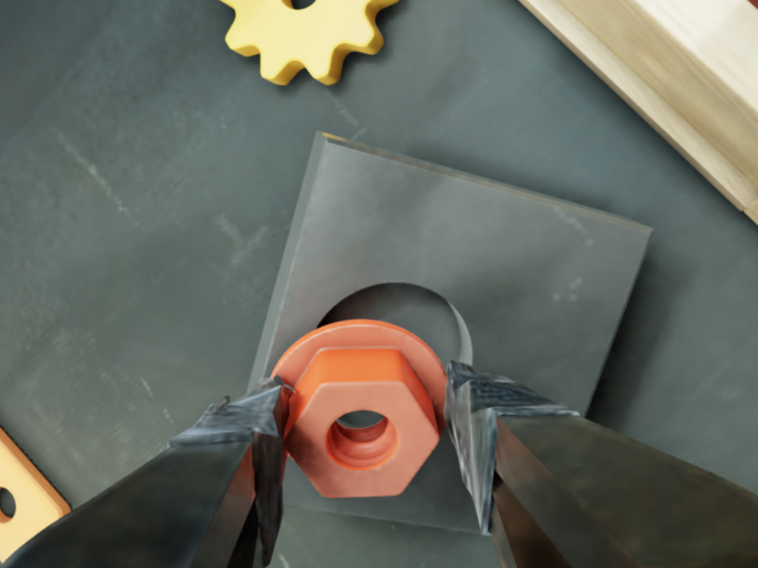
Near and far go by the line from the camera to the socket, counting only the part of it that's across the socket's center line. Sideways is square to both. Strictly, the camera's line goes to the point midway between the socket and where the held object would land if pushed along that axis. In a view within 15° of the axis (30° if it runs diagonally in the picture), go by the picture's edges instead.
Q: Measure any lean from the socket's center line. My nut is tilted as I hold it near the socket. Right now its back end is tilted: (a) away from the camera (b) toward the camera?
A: a

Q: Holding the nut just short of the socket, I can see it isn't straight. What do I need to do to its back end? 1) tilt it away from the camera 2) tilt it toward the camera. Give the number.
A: 2

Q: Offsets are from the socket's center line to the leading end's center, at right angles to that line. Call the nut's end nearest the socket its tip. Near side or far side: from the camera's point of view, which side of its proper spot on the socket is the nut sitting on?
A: Near side

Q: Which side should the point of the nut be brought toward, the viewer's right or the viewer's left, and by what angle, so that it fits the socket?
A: The viewer's left, 11°

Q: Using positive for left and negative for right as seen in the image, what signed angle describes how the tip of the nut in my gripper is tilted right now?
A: -11°

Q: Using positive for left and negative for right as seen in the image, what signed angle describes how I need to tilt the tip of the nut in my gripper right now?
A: 11°

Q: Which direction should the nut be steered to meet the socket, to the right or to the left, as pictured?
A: It should be steered to the right.

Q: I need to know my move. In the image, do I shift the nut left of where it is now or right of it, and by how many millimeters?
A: Right of it, 9 mm
